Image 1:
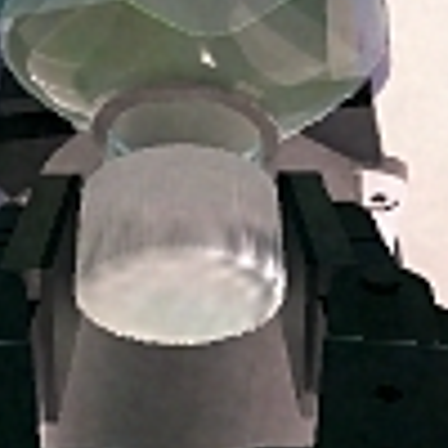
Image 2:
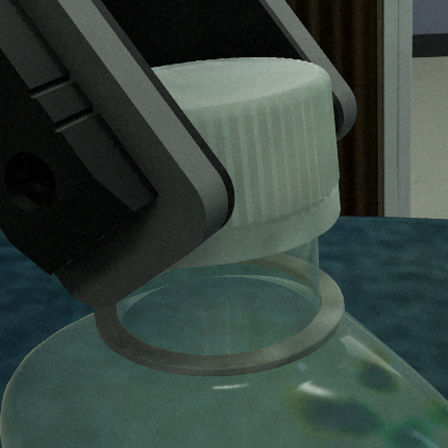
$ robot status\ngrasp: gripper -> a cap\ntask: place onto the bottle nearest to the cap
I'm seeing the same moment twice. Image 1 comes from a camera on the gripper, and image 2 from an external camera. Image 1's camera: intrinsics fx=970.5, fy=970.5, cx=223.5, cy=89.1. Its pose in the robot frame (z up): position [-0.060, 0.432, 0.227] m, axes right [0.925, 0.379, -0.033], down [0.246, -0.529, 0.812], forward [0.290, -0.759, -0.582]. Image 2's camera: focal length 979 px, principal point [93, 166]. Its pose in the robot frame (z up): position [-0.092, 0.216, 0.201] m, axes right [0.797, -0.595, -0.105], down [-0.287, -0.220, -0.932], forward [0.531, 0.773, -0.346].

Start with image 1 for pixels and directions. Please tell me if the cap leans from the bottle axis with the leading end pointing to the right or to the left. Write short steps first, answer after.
Leading end at [180, 202]
10 mm back along its center line: [180, 256]
If it were straight, that would be at [176, 259]
The difference has a component of 3.4 px to the right
At about 6.44 px/mm, that's 3.4 / 6.44 = 0.5 mm
Its tail end leans asin(0.5 / 10) = 3° that way, so its leading end points to the left
Final answer: Left
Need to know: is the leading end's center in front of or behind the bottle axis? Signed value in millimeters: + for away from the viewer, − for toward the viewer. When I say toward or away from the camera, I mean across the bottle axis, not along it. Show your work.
Image 1: leading end at [180, 202], bottle at [185, 143]
Image 2: leading end at [209, 218], bottle at [216, 300]
Let g be the gap along the axis, d the offset away from image 1's camera, and s the offset to the right in image 1
s ≈ -0.1 mm
In image 1 it looks 9.6 mm out along the axis: 0.84 g + 0.53 d = 9.6
In image 2 it looks -0.2 mm across the axis (right is positive): 0.87 d + 0.5 s = -0.2
Solving: g = 11.5 mm, d = -0.2 mm
Final answer: -0.2
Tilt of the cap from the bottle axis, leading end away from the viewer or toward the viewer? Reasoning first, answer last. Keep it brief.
Leading end at [180, 202]
10 mm back along its center line: [180, 256]
If it were straight, that would be at [176, 259]
The difference has a component of 2.1 px toward the viewer
At about 2.83 px/mm, that's 2.1 / 2.83 = 0.7 mm
Its tail end leans asin(0.7 / 10) = 4° that way, so its leading end points away from the viewer
Final answer: Away
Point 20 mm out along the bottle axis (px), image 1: [177, 250]
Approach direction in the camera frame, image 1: [0.03, -0.81, 0.58]
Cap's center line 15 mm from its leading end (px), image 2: [196, 102]
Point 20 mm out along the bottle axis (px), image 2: [206, 155]
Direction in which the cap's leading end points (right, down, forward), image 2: [0.14, 0.96, 0.26]
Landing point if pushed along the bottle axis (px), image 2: [214, 300]
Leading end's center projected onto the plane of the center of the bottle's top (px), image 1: [184, 142]
